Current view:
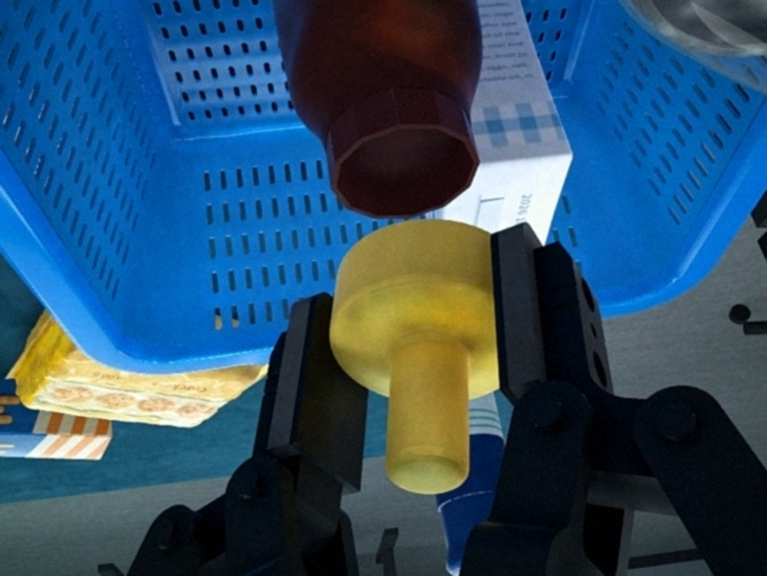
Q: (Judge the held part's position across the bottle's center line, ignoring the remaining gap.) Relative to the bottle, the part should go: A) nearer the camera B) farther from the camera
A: A
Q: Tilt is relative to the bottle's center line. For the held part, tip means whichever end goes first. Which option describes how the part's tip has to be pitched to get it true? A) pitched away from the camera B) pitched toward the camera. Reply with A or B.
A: B
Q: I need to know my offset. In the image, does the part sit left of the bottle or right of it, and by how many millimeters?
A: Right of it, 0.8 mm
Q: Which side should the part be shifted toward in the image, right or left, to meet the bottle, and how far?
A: Left, 0.8 mm
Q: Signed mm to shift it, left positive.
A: 0.8 mm
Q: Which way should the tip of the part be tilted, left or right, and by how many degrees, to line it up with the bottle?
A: Left, 9.4 degrees
